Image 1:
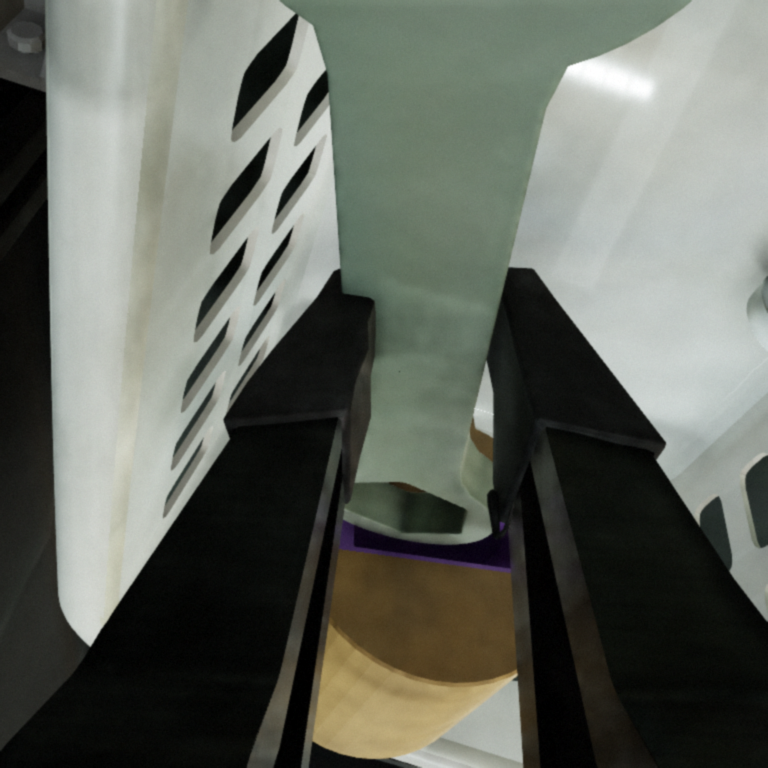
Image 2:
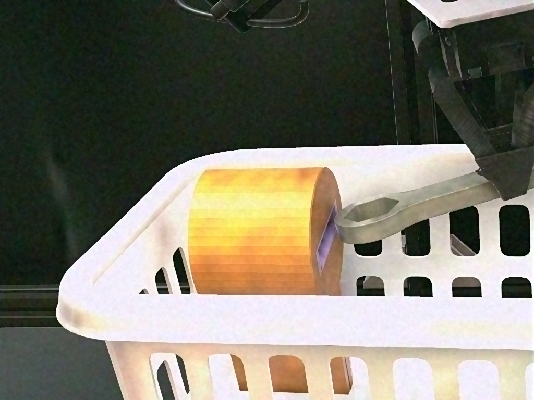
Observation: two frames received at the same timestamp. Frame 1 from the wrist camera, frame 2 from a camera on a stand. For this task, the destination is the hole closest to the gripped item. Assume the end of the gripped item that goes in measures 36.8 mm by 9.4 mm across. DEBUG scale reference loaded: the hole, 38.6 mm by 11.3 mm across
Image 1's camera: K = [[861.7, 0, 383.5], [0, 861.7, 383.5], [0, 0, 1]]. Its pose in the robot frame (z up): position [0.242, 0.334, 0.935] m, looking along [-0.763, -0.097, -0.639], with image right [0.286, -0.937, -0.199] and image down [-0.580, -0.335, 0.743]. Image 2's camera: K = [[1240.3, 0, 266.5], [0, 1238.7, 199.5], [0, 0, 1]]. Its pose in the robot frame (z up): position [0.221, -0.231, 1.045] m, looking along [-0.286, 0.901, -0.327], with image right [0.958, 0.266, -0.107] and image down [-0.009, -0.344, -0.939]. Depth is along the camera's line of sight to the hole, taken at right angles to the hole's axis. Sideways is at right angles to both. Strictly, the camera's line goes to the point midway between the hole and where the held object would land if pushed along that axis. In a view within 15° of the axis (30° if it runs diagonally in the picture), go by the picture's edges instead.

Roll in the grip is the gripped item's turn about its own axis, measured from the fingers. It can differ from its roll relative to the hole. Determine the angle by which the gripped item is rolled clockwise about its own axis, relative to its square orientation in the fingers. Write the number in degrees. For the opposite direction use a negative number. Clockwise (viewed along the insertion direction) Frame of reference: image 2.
10

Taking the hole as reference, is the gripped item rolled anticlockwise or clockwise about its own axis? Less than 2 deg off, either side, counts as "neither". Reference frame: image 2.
Clockwise

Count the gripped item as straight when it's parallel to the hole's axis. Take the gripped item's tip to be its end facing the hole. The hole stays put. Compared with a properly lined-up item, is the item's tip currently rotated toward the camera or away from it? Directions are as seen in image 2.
The tip is rotated 8° toward the camera.

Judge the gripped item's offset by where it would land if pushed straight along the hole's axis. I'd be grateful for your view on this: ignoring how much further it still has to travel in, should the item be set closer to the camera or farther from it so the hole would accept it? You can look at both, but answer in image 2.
closer
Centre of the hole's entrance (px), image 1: [439, 535]
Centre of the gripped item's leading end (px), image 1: [403, 518]
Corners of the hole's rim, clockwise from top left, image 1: [355, 499], [518, 524], [522, 570], [353, 546]
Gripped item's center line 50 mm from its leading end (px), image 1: [413, 417]
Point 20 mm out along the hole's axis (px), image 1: [472, 490]
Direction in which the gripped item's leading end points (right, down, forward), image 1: [-0.02, 0.47, 0.88]
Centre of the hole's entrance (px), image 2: [328, 236]
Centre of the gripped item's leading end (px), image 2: [336, 228]
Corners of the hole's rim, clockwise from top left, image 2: [334, 204], [337, 224], [321, 270], [317, 249]
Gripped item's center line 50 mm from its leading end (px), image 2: [438, 199]
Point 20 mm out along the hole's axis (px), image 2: [370, 236]
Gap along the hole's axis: 2.1 mm
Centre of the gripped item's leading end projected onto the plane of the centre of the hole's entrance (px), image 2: [332, 228]
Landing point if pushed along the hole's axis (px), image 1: [400, 523]
